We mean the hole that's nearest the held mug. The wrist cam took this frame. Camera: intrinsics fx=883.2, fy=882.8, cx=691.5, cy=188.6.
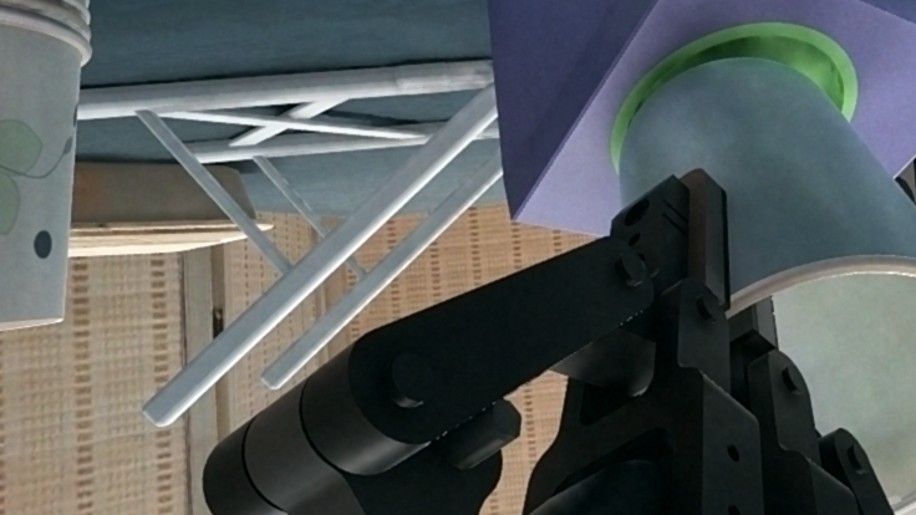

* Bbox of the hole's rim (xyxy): [625, 35, 844, 203]
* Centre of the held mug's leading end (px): [730, 158]
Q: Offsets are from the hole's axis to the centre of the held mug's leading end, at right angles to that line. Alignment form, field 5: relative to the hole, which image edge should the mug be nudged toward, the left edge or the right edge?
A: Right edge
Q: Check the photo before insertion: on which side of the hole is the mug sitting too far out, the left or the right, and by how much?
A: The left, 5.2 mm
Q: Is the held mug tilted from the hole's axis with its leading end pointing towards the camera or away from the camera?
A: Away
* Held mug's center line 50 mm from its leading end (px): [772, 264]
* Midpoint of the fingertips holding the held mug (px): [693, 238]
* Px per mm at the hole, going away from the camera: 2.2
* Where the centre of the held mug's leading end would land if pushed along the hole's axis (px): [720, 133]
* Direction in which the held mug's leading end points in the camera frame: [-0.16, -0.54, 0.82]
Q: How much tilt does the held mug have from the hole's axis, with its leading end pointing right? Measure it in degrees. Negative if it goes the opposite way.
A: 1
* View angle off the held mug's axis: 33°
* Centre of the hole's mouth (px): [736, 126]
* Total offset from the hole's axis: 5.2 mm
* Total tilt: 17°
